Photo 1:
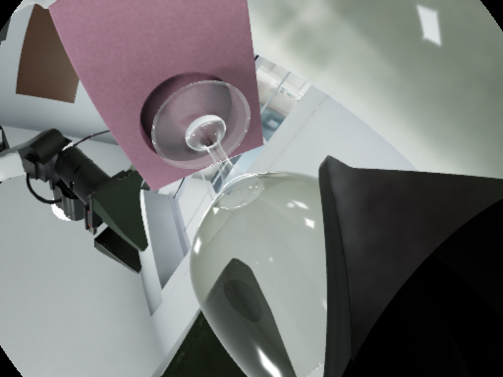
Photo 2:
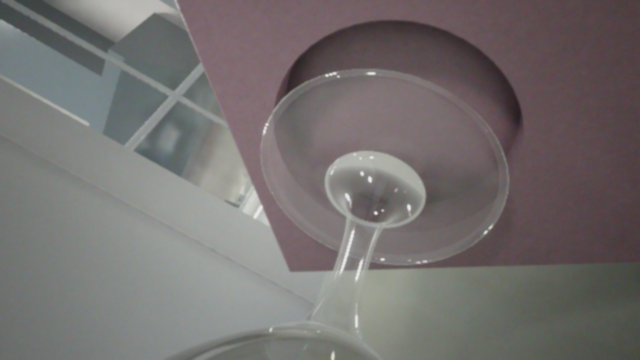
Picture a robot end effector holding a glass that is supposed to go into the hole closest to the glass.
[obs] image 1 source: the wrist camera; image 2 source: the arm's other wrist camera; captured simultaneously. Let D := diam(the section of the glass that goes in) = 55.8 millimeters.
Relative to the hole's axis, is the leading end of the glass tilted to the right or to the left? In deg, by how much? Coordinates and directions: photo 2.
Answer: 1.7° right

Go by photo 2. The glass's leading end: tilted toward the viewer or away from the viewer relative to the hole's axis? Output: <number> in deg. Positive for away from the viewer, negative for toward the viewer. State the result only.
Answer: -4.1

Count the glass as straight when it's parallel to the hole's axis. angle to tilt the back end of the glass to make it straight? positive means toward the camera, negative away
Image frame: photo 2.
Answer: +4.1°

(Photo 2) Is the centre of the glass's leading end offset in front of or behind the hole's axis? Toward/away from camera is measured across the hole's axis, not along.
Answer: Behind

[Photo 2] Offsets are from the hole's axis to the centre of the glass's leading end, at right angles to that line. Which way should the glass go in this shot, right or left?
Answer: It should go right.
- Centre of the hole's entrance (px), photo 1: (190, 121)
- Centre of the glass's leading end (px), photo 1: (203, 128)
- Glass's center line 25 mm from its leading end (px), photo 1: (219, 156)
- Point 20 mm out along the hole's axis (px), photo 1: (198, 140)
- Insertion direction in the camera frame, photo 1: [-0.41, -0.71, 0.58]
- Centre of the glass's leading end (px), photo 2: (378, 176)
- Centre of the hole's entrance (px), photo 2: (392, 140)
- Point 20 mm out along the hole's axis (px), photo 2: (379, 193)
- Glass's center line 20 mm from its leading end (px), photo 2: (359, 239)
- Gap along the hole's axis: 0.70 cm
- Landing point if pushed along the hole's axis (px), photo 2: (382, 158)
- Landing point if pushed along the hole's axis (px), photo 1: (200, 122)
